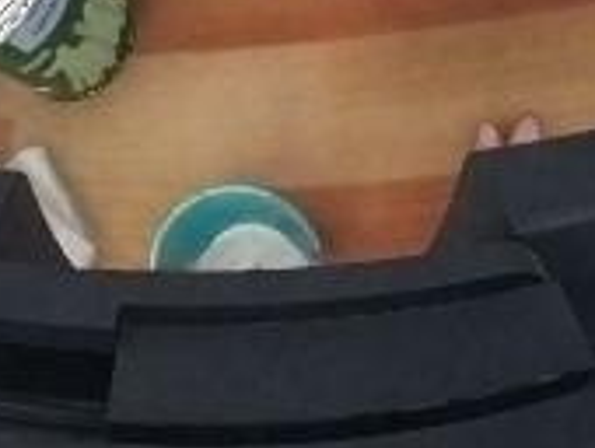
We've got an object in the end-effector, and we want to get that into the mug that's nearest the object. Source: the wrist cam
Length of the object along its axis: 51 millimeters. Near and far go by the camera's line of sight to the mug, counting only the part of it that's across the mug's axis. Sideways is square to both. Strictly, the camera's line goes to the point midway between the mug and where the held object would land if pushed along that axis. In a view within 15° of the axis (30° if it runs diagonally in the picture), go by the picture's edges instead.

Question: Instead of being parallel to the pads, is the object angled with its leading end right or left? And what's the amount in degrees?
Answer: Can't tell exactly from this view: somewhere between 41° left and 19° right. A closer look or another angle would help.
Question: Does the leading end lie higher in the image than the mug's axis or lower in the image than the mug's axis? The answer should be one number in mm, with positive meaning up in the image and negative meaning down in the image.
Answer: +0.1
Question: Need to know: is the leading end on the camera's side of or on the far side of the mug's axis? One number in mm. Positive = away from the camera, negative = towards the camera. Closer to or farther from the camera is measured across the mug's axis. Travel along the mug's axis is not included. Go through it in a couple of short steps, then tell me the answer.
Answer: Leading end at x=251, y=267, mug at x=233, y=271
Gap along the axis ≈ 5.6 mm
Pushed straight in, it lands at x=255, y=266
Its miss has a component of 23.2 px towards the camera
Scale that way ≈ 3.0 px/mm
Offset = 23.2 / 3.0 = 7.7 mm
Answer: -7.7
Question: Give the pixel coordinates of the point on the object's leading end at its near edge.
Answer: x=297, y=257
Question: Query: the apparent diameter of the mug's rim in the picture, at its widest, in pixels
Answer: 164
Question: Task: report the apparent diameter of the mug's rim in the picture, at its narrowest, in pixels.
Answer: 160
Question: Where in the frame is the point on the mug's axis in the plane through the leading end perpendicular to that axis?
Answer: x=227, y=272
